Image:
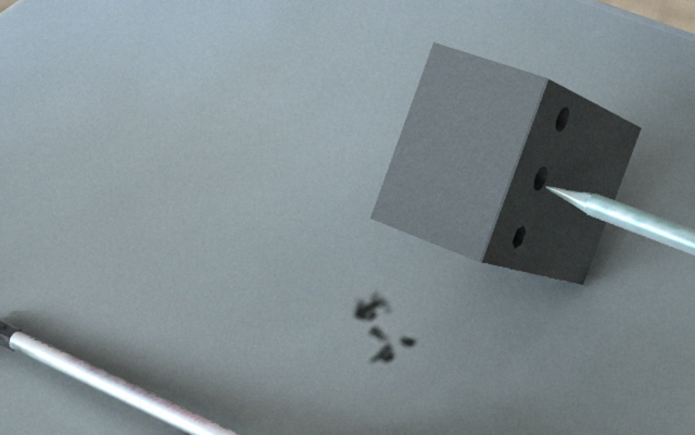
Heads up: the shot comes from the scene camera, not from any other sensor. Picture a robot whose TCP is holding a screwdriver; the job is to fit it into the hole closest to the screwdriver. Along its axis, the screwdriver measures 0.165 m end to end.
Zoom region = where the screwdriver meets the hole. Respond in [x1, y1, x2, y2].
[500, 80, 670, 250]
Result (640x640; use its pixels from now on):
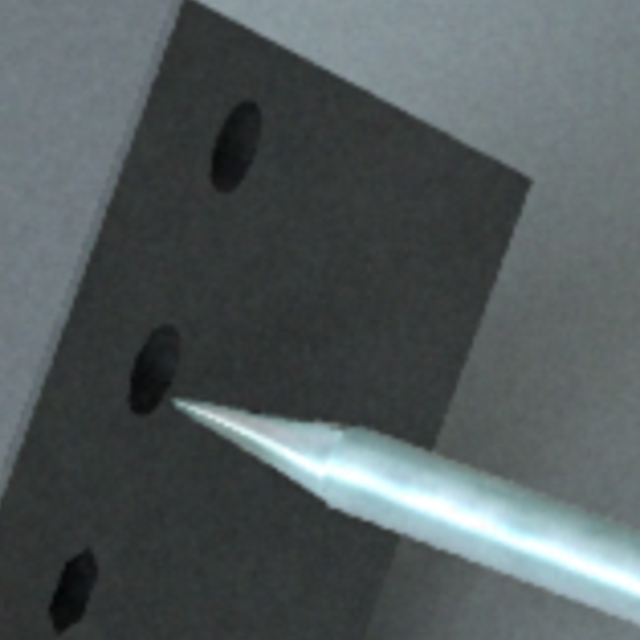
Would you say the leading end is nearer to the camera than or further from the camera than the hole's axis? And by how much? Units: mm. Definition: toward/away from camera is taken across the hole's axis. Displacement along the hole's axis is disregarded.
Further, 0.4 mm
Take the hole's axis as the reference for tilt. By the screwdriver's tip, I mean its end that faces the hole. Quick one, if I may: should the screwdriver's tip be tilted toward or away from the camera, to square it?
Toward
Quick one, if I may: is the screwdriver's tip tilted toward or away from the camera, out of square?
Away
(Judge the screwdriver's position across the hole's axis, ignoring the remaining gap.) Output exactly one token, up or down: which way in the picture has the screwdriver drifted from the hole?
down
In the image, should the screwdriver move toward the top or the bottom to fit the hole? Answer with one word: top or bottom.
top
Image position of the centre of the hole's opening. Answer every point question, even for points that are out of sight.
(154, 369)
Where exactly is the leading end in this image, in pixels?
(192, 407)
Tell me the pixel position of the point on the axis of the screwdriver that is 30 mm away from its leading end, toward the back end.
(572, 551)
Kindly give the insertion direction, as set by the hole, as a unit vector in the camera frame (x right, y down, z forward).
[-0.80, -0.32, 0.51]
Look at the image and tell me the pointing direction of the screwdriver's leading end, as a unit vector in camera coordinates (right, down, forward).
[-0.75, -0.32, 0.58]
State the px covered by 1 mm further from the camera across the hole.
6.1
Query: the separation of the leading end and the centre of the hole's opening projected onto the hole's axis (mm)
3.4 mm
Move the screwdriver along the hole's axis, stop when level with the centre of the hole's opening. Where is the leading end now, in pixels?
(148, 392)
